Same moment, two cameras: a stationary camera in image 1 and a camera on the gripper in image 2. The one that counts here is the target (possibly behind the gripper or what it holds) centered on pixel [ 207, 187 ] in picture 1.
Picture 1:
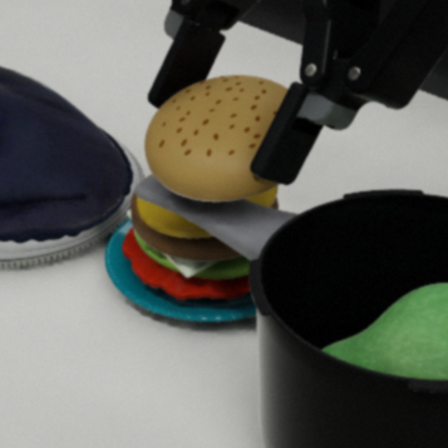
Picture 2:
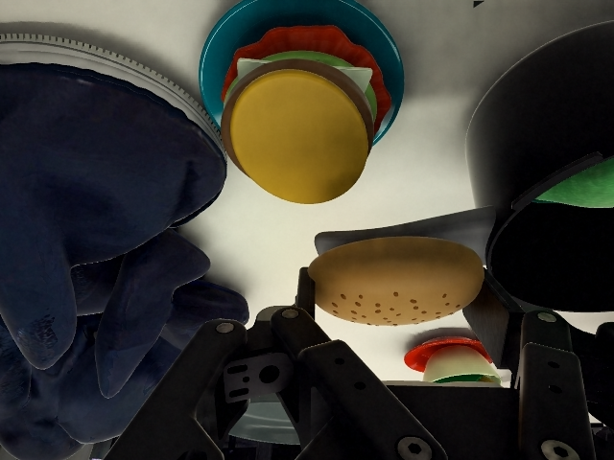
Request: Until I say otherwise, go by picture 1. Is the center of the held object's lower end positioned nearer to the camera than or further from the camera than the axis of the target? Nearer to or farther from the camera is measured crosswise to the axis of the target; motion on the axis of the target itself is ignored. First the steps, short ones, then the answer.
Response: Picture 1: leading end at [229, 146], target at [207, 187]
Picture 2: leading end at [390, 268], target at [299, 149]
Let g be the gap along the axis, d the offset away from picture 1's camera, and s the offset to the right in picture 1
s ≈ 9.0 mm
In picture 1 it looks 16.8 mm out along the axis: 0.84 g + 0.55 d - 0.01 s = 16.8
In picture 2 it looks 43.5 mm out along the axis: 0.66 g - 0.42 d - 0.63 s = 43.5
Solving: g = 47.7 mm, d = -42.1 mm
Answer: nearer
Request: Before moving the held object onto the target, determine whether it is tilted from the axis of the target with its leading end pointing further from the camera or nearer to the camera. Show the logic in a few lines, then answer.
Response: Leading end at [229, 146]
20 mm back along its center line: [222, 108]
If it were straight, that would be at [230, 103]
The difference has a component of 4.0 px nearer to the camera
At about 1.23 px/mm, that's 4.0 / 1.23 = 3.3 mm
Its rear end leans asin(3.3 / 20) = 9° that way, so its leading end points further from the camera
Answer: further
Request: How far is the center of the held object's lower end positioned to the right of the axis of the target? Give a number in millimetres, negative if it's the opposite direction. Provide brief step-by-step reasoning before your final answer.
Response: Leading end at [229, 146], target at [207, 187]
Gap along the axis ≈ 47.8 mm
Pushed straight on, it lands at [227, 241]
Its miss has a component of 20.1 px to the right
Scale that way ≈ 2.24 px/mm
Offset = 20.1 / 2.24 = 9.0 mm
Answer: +9.0
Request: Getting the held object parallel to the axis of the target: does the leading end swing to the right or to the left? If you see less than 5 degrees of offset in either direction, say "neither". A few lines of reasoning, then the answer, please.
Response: Leading end at [229, 146]
20 mm back along its center line: [222, 108]
If it were straight, that would be at [230, 103]
The difference has a component of 7.9 px to the left
At about 2.54 px/mm, that's 7.9 / 2.54 = 3.1 mm
Its rear end leans asin(3.1 / 20) = 9° that way, so its leading end points to the right
Answer: left
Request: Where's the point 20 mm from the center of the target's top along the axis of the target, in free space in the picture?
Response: [208, 150]
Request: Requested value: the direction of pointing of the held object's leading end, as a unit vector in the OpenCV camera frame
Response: [0.19, 0.70, 0.68]
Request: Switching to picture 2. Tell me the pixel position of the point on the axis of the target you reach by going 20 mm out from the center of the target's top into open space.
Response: [296, 182]
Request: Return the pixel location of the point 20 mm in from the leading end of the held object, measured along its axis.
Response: [395, 318]
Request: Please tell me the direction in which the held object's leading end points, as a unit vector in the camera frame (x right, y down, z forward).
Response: [0.01, -0.90, 0.43]
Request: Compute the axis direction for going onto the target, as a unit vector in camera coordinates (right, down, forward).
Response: [0.04, -0.79, 0.62]
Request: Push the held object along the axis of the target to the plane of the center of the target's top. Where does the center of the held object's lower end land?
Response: [382, 183]
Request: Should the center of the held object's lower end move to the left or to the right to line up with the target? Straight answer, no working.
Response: left
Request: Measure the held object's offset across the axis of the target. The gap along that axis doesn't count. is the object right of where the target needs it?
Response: yes
